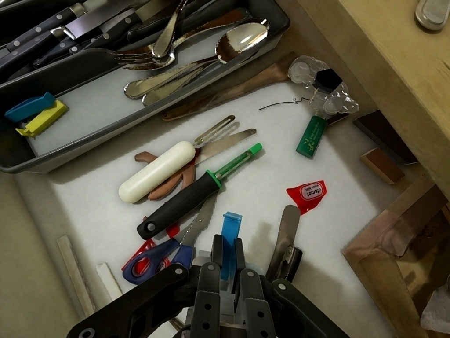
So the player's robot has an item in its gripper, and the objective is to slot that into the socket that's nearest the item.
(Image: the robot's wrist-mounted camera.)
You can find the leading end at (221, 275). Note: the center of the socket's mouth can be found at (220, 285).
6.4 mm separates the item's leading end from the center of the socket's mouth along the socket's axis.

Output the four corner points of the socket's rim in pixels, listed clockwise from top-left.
(211, 279), (229, 282), (229, 291), (210, 288)

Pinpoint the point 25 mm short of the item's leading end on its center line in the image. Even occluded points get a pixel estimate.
(226, 250)

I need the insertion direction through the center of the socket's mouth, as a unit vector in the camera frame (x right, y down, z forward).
[-0.20, 0.97, 0.17]

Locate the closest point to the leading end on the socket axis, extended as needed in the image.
(221, 278)

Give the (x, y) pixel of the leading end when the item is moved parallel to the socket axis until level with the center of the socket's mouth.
(219, 282)

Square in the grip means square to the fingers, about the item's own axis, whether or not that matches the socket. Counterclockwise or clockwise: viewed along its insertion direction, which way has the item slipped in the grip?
It has slipped clockwise in the grip.

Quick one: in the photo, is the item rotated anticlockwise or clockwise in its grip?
It's rotated clockwise in its grip.

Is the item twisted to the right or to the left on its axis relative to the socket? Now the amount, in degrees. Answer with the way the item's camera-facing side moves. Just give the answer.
14.1 degrees left

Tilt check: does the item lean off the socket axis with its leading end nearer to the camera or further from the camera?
further

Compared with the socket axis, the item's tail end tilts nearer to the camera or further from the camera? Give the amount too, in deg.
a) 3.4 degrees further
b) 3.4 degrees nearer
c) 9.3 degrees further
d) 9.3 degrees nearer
b

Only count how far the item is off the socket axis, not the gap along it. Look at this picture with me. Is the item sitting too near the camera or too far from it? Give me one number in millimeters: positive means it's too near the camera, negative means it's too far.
-3.5 mm

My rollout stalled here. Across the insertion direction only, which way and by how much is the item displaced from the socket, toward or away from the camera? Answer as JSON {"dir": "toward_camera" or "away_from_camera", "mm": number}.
{"dir": "away_from_camera", "mm": 3.5}
